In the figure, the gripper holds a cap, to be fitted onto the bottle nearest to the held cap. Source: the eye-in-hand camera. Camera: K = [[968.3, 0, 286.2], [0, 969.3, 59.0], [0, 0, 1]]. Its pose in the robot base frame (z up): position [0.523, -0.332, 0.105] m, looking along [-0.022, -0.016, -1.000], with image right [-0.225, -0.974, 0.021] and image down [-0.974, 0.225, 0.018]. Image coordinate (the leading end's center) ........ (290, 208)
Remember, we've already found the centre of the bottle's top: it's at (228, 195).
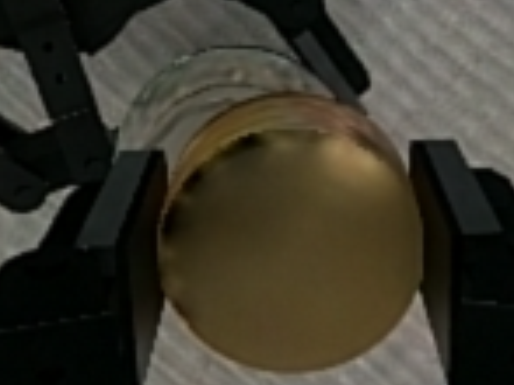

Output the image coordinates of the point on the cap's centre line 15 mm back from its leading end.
(290, 248)

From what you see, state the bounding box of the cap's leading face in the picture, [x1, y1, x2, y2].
[167, 90, 413, 318]

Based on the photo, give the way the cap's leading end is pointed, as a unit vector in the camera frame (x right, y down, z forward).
[0.00, -0.26, 0.97]

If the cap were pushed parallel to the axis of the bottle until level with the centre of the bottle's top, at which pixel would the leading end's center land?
(288, 196)

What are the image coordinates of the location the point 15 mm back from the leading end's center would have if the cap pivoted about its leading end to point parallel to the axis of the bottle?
(292, 225)

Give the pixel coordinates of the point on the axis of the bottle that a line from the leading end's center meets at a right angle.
(225, 207)

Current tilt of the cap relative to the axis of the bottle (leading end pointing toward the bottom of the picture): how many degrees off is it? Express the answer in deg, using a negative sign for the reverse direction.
-14

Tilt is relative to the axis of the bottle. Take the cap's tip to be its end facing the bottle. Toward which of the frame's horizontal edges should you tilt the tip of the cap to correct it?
Toward the bottom edge

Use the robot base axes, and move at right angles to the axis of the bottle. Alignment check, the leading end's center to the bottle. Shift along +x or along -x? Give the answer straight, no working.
+x

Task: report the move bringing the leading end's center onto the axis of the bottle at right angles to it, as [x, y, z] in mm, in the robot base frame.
[2.6, 10.5, 0.0]

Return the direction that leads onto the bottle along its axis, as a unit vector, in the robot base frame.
[0.00, 0.00, -1.00]

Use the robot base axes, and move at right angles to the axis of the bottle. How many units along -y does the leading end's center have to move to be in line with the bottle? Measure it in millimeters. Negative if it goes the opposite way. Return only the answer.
-10.5

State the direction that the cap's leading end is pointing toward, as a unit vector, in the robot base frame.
[0.23, -0.08, -0.97]

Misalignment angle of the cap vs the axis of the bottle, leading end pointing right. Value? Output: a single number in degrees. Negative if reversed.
1

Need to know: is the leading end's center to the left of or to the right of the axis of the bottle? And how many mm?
right, 10.8 mm
